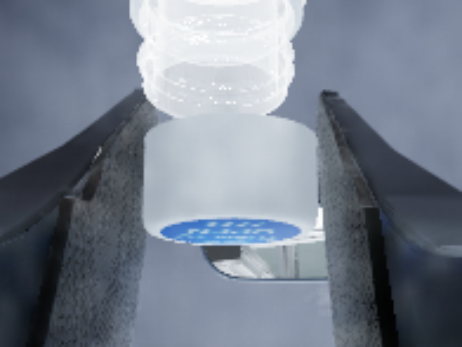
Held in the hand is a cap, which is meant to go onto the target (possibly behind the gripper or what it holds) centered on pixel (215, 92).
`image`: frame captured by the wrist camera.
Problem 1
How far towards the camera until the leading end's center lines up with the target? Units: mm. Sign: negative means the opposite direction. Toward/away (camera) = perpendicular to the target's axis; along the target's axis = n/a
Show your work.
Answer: Leading end at (231, 141), target at (215, 92)
Gap along the axis ≈ 4.9 mm
Pushed straight on, it lands at (231, 117)
Its miss has a component of 24.7 px farther from the camera
Scale that way ≈ 2.71 px/mm
Offset = 24.7 / 2.71 = 9.1 mm
=> 9.1
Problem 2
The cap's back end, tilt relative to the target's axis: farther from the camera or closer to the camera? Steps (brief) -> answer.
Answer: If it were straight, the cap would be seen about 64° from end-on
It's seen about 72° from end-on
Its back end leans 72 - 64 = 8° farther from the camera, so its leading end points closer to the camera
=> farther
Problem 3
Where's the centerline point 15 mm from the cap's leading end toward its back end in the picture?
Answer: (230, 224)
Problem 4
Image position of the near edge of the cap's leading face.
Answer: (232, 112)
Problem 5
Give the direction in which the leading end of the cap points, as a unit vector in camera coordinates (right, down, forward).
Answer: [-0.02, -0.94, 0.34]
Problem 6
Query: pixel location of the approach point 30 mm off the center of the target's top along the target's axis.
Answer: (212, 262)
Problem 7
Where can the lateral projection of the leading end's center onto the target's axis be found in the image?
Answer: (215, 117)
